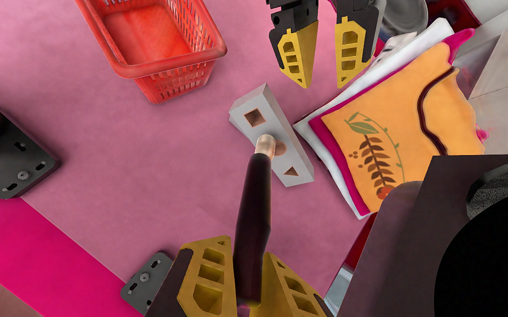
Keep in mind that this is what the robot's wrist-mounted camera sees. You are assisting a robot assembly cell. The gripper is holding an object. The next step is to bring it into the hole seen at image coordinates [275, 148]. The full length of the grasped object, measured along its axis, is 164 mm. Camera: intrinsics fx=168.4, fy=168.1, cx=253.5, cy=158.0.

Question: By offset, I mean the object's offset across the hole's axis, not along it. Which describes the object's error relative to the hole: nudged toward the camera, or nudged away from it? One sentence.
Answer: It's nudged toward the camera.

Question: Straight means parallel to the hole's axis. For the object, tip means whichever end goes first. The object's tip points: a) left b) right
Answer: a

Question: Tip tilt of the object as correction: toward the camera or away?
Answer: As correction, the tip should be tilted 12.0° toward the camera.

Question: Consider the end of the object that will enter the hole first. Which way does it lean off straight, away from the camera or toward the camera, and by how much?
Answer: Away from the camera, 12.0°

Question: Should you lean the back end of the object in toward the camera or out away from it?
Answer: away

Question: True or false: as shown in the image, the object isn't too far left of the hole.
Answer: False

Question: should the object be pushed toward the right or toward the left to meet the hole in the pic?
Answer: toward the right
